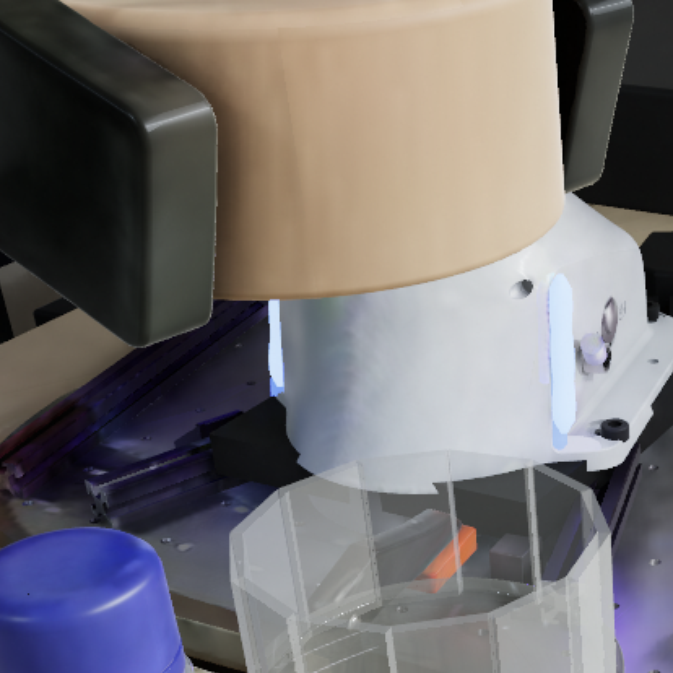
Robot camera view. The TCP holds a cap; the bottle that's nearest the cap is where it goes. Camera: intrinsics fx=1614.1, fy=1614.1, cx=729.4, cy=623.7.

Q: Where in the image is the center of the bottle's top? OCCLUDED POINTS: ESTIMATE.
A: (420,531)
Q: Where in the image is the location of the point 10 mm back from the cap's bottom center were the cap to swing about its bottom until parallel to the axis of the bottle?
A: (309,114)
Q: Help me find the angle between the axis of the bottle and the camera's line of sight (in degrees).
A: 61.8
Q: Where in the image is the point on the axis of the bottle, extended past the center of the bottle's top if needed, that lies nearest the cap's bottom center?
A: (383,222)
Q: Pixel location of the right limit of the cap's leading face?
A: (563,199)
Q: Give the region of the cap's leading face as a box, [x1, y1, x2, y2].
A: [69, 152, 564, 304]
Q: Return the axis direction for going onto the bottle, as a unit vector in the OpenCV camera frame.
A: [0.00, 0.85, 0.53]
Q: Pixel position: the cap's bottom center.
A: (323,218)
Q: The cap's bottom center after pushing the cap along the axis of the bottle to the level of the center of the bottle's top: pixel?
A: (366,526)
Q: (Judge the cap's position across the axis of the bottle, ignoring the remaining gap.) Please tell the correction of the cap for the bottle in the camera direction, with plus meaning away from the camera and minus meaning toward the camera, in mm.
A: -2.4 mm
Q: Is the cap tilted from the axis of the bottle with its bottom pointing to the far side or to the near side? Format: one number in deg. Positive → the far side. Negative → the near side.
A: -0.6
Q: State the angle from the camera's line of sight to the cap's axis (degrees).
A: 73.2
